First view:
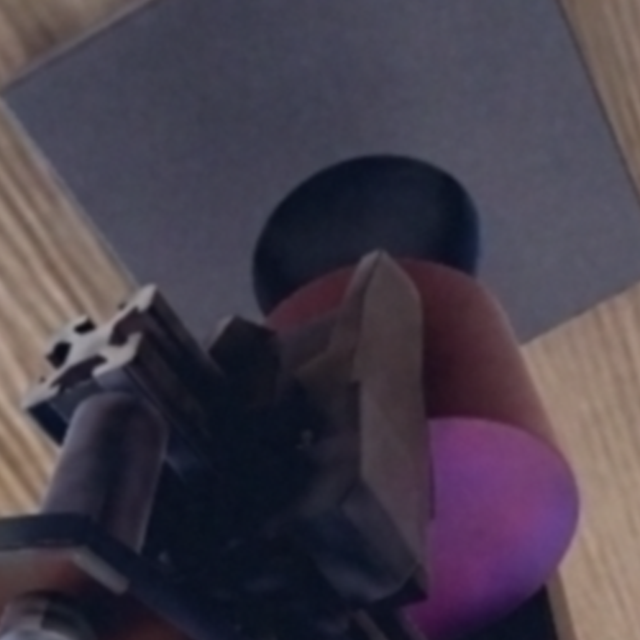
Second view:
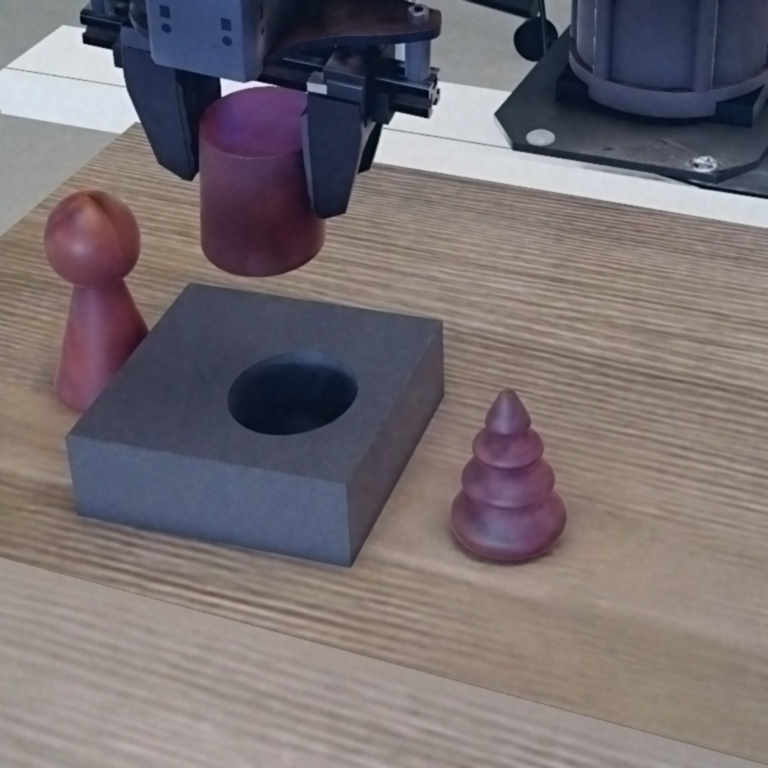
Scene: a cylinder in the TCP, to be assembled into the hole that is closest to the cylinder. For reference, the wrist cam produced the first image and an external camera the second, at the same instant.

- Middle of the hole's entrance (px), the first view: [369, 262]
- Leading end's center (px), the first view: [374, 371]
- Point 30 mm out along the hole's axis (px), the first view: [386, 322]
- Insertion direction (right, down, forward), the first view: [-0.16, -0.50, 0.85]
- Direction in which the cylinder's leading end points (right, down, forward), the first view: [-0.18, -0.58, 0.79]
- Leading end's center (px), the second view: [263, 239]
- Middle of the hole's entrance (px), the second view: [293, 391]
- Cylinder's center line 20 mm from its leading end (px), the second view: [264, 180]
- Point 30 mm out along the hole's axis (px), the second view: [286, 309]
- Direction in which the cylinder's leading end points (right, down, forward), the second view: [-0.05, 0.79, 0.60]
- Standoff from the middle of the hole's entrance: 55.0 mm
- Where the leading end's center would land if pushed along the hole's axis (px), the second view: [276, 394]
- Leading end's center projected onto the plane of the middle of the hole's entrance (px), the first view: [345, 249]
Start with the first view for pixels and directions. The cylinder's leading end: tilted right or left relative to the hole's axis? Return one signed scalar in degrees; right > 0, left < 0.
0
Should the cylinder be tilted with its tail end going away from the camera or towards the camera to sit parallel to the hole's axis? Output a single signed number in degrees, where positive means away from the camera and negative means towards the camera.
-6
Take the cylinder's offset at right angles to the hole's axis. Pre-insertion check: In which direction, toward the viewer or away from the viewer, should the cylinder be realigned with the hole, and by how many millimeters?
Away from the viewer, 3.7 mm
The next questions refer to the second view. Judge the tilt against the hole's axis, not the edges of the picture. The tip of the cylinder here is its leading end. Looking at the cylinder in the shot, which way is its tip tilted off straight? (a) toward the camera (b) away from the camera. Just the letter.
b
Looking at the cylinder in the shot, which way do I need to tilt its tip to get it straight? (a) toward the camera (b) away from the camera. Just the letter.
a
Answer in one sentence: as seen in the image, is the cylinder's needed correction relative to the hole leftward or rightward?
Its needed correction is rightward.
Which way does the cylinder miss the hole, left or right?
left
